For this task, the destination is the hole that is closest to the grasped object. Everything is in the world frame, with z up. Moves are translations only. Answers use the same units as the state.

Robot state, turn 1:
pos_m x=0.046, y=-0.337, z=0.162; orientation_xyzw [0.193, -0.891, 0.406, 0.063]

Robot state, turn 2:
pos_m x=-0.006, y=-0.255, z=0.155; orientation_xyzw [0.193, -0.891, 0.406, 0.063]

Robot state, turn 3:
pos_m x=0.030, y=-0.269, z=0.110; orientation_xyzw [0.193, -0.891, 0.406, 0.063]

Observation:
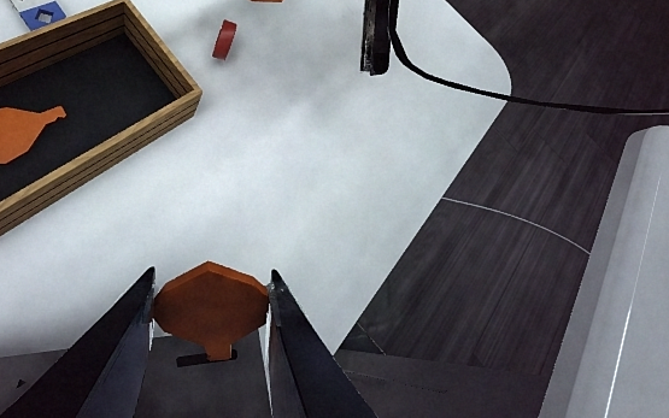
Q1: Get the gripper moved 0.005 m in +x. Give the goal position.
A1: x=0.035, y=-0.269, z=0.110
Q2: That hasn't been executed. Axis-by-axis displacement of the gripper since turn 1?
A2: x=-0.016, y=0.068, z=-0.052
